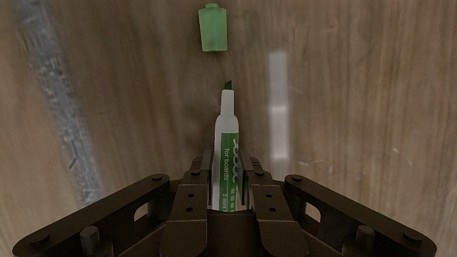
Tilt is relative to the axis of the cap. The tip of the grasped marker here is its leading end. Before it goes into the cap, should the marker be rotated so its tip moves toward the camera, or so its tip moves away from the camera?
It should be rotated so its tip moves toward the camera.
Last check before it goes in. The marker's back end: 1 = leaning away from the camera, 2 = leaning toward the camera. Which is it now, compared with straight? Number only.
2
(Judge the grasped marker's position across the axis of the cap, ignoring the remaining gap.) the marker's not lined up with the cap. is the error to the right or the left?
to the right
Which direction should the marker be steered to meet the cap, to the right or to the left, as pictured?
It should be steered to the left.
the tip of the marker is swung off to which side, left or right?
right
